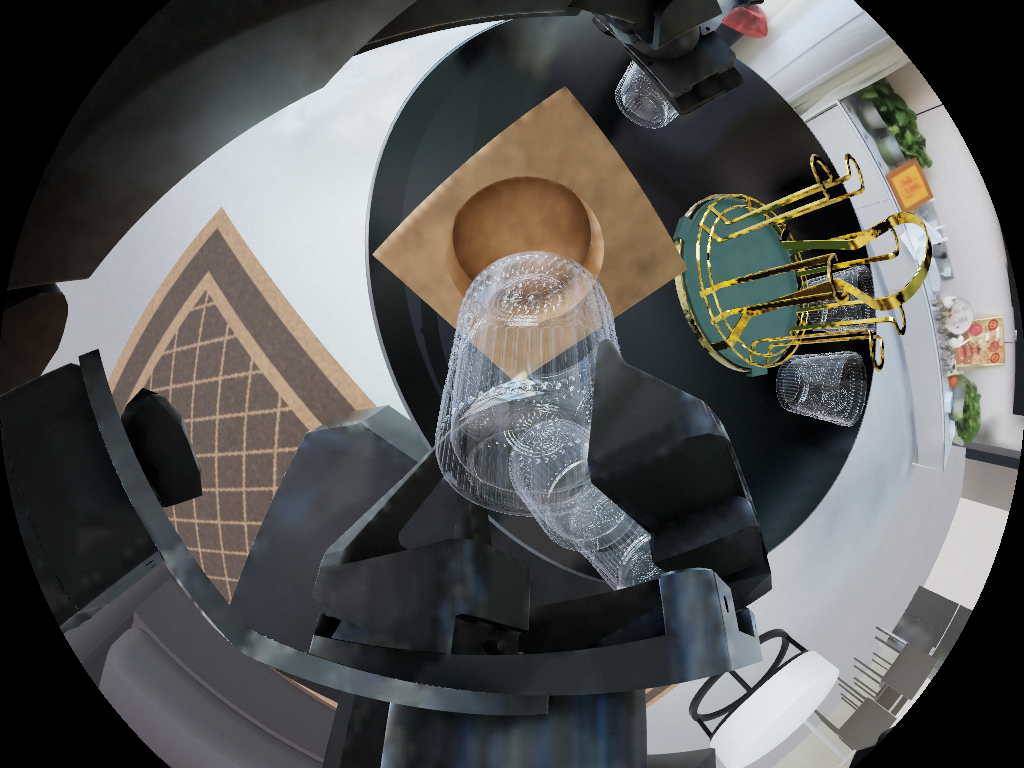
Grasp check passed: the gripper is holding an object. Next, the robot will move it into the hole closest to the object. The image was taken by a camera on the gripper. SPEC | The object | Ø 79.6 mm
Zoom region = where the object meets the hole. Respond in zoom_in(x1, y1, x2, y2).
zoom_in(240, 60, 750, 570)
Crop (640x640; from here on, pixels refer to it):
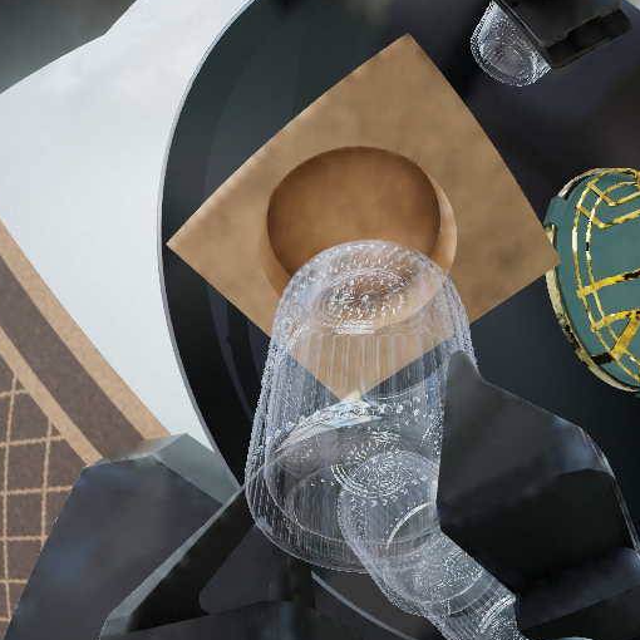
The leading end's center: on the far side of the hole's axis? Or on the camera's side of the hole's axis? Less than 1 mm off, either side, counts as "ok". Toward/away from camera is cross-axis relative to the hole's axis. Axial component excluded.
Far side
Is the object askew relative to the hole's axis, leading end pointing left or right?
Right
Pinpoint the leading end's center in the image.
(370, 326)
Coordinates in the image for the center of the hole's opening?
(358, 244)
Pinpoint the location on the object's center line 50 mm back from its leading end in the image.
(370, 402)
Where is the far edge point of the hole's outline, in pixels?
(374, 328)
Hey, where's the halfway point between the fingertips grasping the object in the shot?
(365, 425)
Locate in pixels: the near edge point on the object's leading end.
(354, 240)
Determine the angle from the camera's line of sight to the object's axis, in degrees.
30°
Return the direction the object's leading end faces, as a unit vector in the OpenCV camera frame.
[0.05, -0.65, 0.76]
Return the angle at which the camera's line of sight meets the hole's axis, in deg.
20°
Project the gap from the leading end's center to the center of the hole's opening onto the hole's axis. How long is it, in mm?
8 mm
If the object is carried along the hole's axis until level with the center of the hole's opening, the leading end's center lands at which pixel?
(369, 318)
